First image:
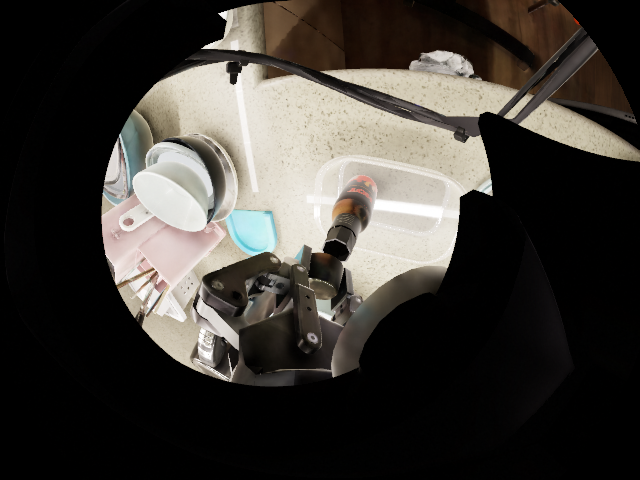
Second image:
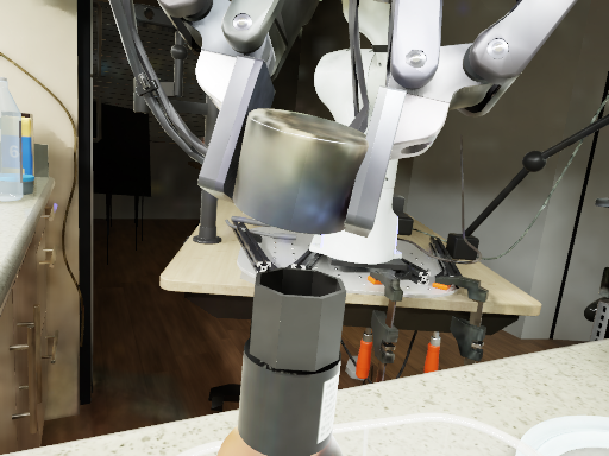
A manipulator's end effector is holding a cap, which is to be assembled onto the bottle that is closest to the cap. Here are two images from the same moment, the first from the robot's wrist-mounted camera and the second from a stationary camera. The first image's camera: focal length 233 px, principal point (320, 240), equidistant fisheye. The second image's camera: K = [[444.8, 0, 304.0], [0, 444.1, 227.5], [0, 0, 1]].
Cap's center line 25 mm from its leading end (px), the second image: (310, 122)
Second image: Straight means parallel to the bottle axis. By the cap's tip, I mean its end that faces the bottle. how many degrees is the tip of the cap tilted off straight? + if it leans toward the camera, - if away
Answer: -11°
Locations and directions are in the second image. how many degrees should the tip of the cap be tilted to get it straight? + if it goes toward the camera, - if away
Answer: +11°
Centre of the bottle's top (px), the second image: (299, 281)
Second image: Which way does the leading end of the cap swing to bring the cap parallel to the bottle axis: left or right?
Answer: Right
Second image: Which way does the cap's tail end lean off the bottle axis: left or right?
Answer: Right
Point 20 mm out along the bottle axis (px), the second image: (306, 215)
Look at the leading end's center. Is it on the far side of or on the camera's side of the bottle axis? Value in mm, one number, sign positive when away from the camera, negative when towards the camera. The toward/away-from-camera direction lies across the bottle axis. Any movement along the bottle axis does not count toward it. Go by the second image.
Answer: -1.2
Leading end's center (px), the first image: (324, 265)
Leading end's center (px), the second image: (291, 209)
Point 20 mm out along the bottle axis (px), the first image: (329, 265)
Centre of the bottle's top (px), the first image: (335, 251)
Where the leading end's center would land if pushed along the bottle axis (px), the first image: (331, 250)
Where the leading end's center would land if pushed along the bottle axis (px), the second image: (285, 281)
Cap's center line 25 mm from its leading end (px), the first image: (315, 290)
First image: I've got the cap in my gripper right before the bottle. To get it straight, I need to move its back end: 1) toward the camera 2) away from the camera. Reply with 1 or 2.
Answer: 1
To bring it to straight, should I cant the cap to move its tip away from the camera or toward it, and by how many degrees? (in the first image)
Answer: Tip away from the camera, 12°
